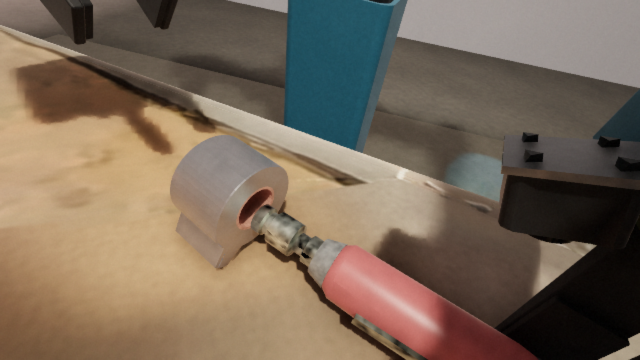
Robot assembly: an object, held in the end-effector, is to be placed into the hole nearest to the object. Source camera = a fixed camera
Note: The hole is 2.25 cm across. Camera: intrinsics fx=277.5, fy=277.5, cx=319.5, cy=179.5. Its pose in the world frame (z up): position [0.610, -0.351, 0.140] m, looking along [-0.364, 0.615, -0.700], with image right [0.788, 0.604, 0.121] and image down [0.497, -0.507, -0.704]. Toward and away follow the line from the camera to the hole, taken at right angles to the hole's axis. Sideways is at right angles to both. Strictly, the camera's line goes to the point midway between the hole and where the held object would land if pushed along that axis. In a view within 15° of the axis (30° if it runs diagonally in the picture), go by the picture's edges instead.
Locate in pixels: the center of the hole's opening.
[256, 208]

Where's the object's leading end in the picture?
[259, 215]

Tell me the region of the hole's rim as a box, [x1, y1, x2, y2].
[238, 189, 272, 227]

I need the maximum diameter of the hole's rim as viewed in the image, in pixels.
46 px

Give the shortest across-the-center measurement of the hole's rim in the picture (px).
22 px

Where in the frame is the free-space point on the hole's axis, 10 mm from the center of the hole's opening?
[270, 219]

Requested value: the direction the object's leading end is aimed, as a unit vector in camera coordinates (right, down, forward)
[-0.83, -0.46, 0.32]

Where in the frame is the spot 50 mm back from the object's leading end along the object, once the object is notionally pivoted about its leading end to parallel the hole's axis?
[338, 276]

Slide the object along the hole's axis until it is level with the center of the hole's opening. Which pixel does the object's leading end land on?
[257, 214]

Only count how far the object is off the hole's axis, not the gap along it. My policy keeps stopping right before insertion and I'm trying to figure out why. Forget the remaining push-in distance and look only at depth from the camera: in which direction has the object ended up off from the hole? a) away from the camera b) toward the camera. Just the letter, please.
a

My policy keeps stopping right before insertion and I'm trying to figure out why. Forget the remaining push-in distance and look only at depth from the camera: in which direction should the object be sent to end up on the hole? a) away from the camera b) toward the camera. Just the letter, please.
b

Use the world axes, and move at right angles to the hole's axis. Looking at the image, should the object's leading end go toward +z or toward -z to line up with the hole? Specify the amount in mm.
+z, 5 mm

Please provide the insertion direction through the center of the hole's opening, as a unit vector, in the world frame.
[-1.00, 0.00, 0.00]

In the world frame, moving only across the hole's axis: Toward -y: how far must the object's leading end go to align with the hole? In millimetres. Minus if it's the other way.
0

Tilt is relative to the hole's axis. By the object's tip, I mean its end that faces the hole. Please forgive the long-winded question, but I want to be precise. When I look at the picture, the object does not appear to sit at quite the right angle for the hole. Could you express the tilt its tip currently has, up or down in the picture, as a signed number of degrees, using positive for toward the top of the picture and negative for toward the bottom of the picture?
-3°

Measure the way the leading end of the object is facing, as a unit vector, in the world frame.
[-1.00, -0.07, 0.00]

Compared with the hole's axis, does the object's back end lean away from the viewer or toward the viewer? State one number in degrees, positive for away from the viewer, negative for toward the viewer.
+2

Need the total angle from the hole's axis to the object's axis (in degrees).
4°
